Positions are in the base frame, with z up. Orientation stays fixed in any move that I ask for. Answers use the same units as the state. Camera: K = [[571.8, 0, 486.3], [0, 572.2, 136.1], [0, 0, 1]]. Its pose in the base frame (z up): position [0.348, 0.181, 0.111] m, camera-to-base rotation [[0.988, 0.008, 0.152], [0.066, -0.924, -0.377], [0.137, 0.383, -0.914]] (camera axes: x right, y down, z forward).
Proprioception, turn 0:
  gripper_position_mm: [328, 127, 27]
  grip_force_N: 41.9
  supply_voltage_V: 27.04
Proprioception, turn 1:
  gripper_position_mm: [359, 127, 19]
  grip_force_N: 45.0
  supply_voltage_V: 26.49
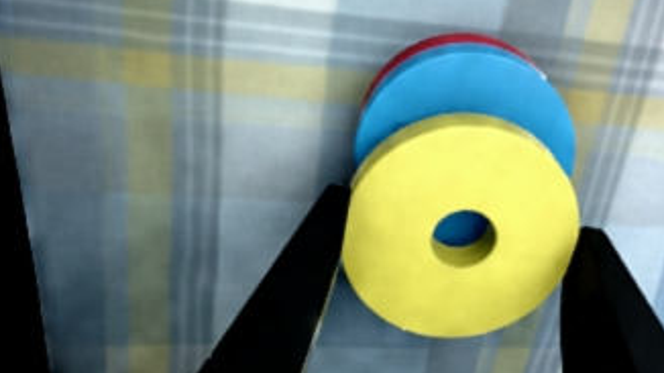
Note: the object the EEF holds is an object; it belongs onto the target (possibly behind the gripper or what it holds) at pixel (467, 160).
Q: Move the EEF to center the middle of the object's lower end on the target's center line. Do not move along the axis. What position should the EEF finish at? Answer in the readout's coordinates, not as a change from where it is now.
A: [361, 137, 19]

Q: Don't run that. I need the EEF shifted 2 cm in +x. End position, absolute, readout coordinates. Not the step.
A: [379, 127, 19]

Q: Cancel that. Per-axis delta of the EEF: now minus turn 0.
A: [31, 0, -8]

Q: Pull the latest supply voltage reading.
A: 26.49 V
